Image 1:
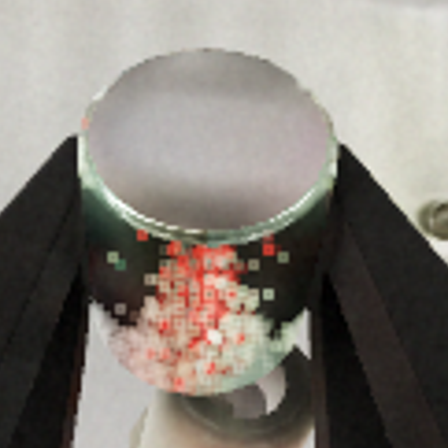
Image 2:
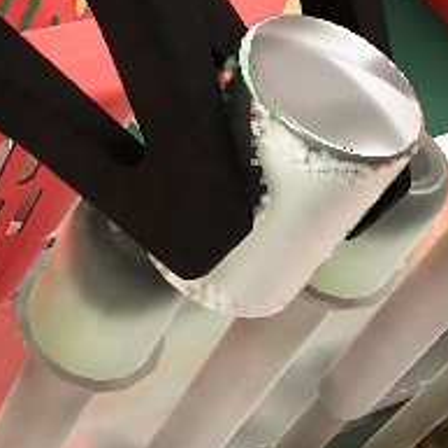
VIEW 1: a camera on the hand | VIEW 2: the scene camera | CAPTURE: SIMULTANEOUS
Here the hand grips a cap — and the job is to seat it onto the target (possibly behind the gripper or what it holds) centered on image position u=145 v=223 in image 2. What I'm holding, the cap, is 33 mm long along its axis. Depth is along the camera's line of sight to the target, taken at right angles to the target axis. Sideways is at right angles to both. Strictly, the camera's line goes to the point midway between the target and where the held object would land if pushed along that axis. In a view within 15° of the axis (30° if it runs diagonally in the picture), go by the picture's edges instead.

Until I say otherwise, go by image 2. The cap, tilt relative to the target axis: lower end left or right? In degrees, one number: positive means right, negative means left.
-4
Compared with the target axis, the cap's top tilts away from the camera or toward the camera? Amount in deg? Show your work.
If it were straight, the cap would be seen about 43° from end-on
It's seen about 48° from end-on
Its top leans 48 - 43 = 5° away from the camera, so its lower end points toward the camera
Answer: away, 5°
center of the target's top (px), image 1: (245, 379)
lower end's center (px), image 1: (199, 301)
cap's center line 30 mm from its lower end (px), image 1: (207, 147)
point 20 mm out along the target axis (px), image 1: (278, 299)
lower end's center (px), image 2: (220, 241)
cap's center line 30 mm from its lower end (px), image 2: (327, 94)
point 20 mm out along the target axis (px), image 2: (192, 131)
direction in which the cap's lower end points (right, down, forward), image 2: [-0.34, 0.64, 0.69]
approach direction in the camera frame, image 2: [-0.24, 0.62, 0.74]
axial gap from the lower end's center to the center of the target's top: 4.0 mm
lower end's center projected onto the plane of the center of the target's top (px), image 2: (210, 258)
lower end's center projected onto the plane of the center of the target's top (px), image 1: (194, 317)
